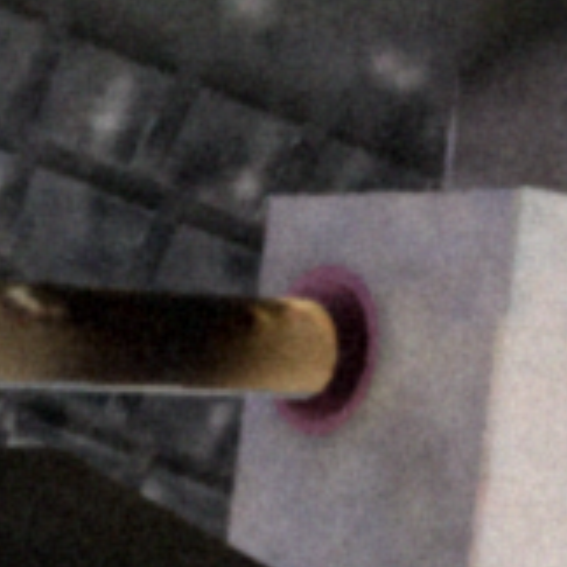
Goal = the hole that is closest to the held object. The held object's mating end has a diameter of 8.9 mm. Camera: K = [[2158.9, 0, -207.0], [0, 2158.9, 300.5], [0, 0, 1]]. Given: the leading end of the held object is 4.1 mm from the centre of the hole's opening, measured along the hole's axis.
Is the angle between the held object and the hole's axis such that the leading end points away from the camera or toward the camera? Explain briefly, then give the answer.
If it were straight, the held object would be seen about 52° from end-on
It's seen about 48° from end-on
Its tail end leans 52 - 48 = 4° toward the camera, so its leading end points away from the camera
Answer: away
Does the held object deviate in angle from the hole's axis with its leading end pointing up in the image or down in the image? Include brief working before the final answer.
Leading end at (304, 348)
30 mm back along its center line: (31, 335)
If it were straight, that would be at (19, 304)
The difference has a component of 28.8 px down in the image
At about 11.91 px/mm, that's 28.8 / 11.91 = 2.4 mm
Its tail end leans asin(2.4 / 30) = 5° that way, so its leading end points up in the image
Answer: up
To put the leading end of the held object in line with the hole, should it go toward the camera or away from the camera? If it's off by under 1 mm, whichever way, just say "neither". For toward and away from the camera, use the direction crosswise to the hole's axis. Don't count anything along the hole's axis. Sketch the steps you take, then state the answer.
Leading end at (304, 348), hole at (320, 349)
Gap along the axis ≈ 4.1 mm
Pushed straight in, it lands at (340, 354)
Its miss has a component of 20.2 px toward the camera
Scale that way ≈ 7.0 px/mm
Offset = 20.2 / 7.0 = 2.9 mm
Answer: away
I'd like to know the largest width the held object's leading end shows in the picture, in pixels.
99
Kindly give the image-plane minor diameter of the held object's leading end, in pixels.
68
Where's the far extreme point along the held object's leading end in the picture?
(270, 343)
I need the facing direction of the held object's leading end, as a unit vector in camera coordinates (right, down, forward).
[0.87, 0.05, 0.48]
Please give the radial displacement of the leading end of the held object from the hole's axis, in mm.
2.9
